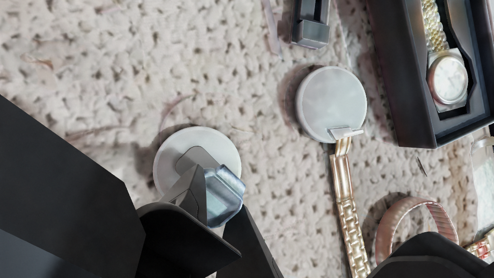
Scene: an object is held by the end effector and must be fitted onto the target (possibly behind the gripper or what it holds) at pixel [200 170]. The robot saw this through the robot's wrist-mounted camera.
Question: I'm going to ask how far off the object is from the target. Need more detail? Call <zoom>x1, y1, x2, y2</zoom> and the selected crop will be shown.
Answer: <zoom>140, 128, 290, 278</zoom>
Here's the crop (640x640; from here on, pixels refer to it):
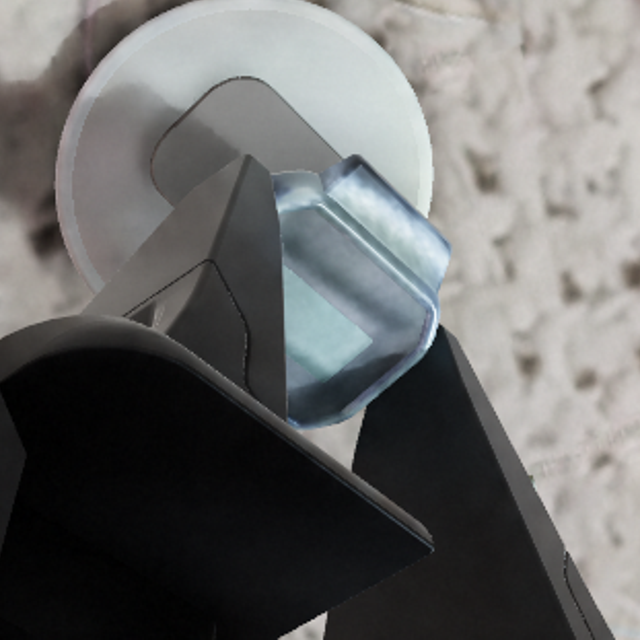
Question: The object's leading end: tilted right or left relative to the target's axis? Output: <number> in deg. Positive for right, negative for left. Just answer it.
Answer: -2
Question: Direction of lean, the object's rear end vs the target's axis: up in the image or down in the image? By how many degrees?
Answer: Down, 22°
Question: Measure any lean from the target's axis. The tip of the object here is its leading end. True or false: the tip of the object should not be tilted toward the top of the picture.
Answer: True
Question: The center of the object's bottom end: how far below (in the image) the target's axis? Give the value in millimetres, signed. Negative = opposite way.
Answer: +11.5
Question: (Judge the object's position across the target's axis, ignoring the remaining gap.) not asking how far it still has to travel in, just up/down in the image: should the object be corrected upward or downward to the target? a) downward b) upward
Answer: b
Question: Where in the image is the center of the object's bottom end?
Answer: [296, 287]
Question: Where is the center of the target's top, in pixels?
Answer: [259, 181]
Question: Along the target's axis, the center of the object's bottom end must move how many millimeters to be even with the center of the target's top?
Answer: Unclear from nearly end-on: roughly 12 to 31 mm. A look from the side would help.
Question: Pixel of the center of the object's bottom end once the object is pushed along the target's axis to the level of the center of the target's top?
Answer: [280, 256]
